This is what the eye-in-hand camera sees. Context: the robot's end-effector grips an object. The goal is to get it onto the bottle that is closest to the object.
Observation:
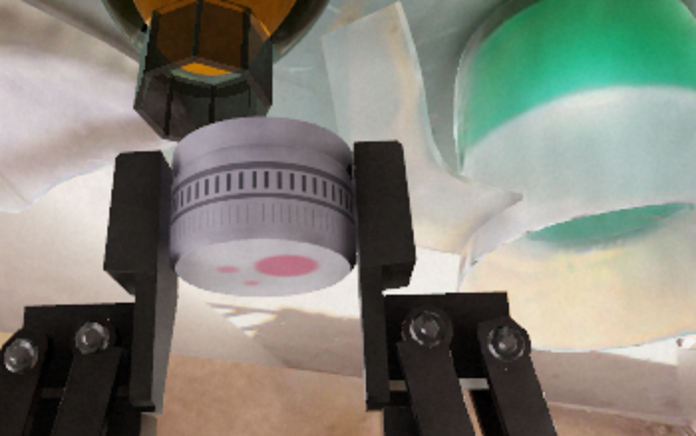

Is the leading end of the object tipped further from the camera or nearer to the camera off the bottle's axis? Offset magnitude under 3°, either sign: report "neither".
Nearer
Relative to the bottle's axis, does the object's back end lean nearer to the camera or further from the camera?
Further
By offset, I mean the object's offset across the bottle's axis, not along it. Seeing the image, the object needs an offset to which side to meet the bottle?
The left
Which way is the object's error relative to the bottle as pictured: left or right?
Right
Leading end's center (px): [262, 162]
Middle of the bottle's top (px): [202, 107]
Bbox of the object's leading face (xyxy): [172, 116, 353, 200]
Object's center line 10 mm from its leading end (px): [262, 219]
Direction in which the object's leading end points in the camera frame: [0.00, -0.91, 0.40]
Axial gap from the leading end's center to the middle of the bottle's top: 11.8 mm
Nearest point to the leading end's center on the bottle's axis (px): [198, 162]
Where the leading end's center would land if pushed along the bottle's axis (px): [263, 107]
